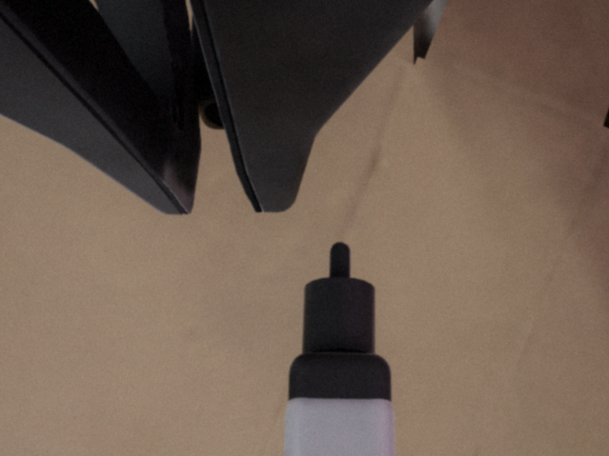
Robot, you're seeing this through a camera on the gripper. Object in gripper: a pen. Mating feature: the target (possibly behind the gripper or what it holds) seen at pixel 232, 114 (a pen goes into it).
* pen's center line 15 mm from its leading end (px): (339, 348)
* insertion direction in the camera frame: [0.03, -0.98, 0.21]
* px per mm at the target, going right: 6.4
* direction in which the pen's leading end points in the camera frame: [0.02, -0.93, 0.37]
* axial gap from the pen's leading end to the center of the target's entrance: 0.024 m
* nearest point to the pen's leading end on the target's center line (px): (225, 260)
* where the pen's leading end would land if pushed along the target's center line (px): (344, 81)
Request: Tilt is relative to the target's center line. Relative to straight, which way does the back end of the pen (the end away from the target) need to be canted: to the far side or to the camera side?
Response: Far side
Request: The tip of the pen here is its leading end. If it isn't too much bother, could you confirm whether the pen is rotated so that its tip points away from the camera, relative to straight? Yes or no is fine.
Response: Yes
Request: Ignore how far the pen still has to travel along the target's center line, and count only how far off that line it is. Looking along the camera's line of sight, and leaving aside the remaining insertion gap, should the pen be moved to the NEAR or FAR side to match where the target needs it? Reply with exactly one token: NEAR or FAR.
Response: FAR
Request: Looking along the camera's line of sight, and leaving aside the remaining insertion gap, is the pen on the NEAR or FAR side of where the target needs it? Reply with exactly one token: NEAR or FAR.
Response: NEAR
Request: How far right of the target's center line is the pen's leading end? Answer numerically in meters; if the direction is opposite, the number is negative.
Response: 0.016
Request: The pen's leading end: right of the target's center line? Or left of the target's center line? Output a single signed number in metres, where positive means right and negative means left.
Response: 0.016
